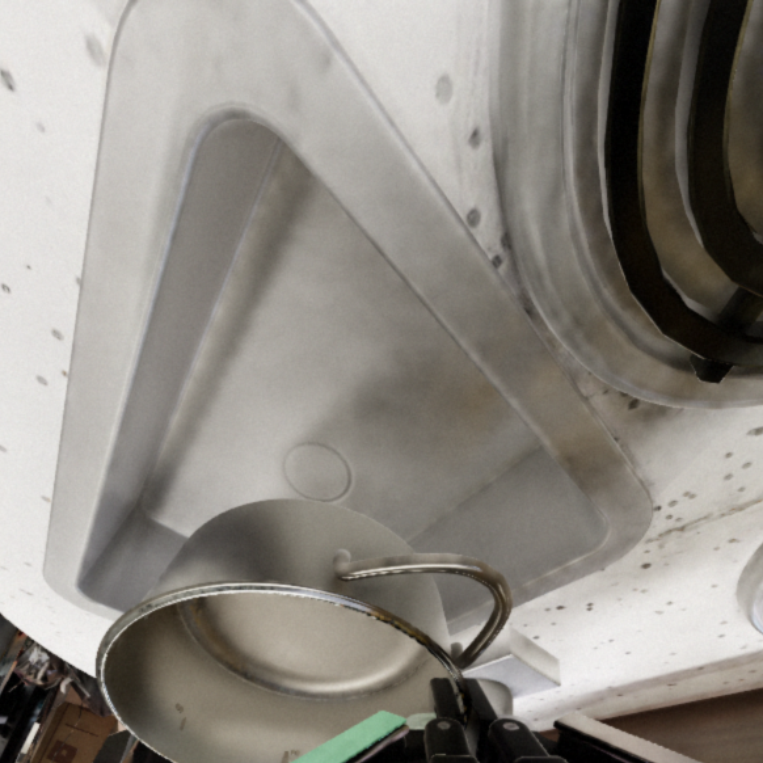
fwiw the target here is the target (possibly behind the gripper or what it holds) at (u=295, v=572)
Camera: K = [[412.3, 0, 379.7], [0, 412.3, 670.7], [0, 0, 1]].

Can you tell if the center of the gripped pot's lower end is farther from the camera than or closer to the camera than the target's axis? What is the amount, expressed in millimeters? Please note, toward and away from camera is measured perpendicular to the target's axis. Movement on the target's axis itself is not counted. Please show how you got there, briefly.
Leading end at (313, 612), target at (295, 572)
Gap along the axis ≈ 17.7 mm
Pushed straight in, it lands at (319, 581)
Its miss has a component of 2.8 px farther from the camera
Scale that way ≈ 1.28 px/mm
Offset = 2.8 / 1.28 = 2.2 mm
Answer: farther, 2.2 mm

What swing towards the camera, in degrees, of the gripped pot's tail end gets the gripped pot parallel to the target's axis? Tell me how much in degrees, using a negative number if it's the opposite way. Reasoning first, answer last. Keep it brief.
If it were straight, the gripped pot would be seen about 57° from end-on
It's seen about 43° from end-on
Its tail end leans 57 - 43 = 14° closer to the camera, so its leading end points farther from the camera
Answer: -14

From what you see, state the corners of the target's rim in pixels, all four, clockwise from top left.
(219, 53), (623, 539), (312, 688), (71, 595)

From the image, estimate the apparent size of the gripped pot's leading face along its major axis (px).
233 px

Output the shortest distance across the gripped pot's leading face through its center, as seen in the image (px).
172 px

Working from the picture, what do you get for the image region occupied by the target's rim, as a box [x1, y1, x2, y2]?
[71, 53, 623, 688]

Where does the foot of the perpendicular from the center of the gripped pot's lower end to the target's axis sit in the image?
(288, 603)
